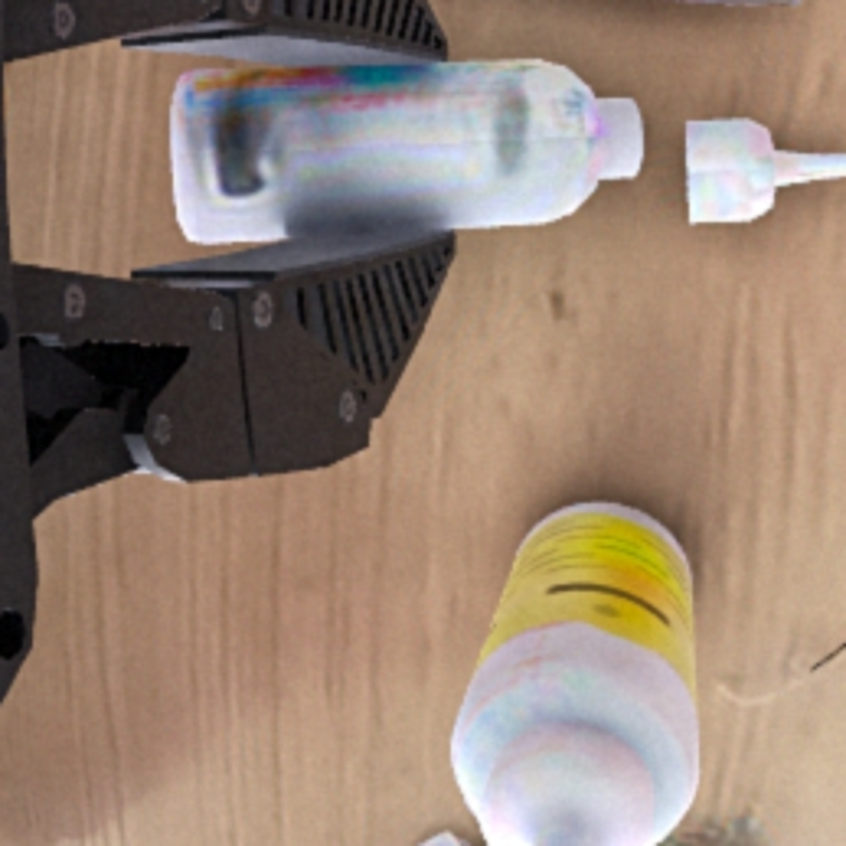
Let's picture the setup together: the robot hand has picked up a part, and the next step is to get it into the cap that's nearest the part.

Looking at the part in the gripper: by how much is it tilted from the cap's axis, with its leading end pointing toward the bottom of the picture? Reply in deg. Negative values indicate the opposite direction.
-1
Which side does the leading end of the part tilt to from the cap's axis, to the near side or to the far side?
Far side
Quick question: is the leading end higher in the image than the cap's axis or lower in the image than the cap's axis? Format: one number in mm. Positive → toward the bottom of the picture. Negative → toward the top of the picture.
-7.2
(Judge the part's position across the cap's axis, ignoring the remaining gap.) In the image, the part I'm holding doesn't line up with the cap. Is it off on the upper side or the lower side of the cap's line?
upper
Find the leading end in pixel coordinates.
(630, 137)
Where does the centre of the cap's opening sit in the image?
(687, 172)
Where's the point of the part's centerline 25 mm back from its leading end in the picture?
(504, 143)
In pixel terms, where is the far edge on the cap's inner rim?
(687, 171)
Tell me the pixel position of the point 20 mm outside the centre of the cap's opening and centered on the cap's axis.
(585, 176)
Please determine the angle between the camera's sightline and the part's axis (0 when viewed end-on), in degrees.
72
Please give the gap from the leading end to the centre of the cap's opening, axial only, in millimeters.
11.0
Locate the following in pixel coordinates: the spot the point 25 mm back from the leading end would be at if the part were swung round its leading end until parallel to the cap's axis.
(503, 142)
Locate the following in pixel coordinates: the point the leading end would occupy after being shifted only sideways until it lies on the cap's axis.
(631, 174)
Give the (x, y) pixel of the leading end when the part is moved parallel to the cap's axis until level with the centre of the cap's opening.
(686, 135)
